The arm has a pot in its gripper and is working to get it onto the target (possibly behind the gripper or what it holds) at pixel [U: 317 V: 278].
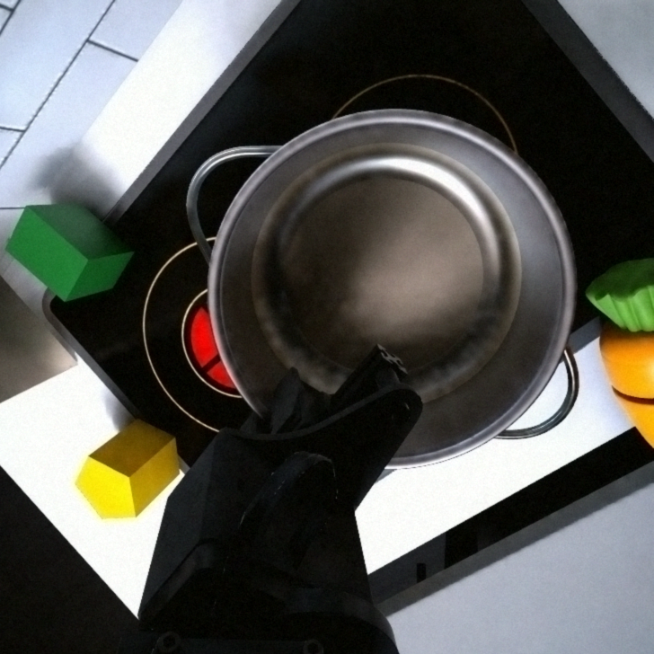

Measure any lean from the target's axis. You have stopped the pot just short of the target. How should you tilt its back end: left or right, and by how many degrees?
Left, 8.9°
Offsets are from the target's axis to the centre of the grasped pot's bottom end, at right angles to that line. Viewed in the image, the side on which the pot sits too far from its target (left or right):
Right
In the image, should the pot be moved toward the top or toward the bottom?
Bottom
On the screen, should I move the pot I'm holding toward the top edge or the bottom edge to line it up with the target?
bottom
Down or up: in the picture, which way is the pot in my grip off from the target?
up
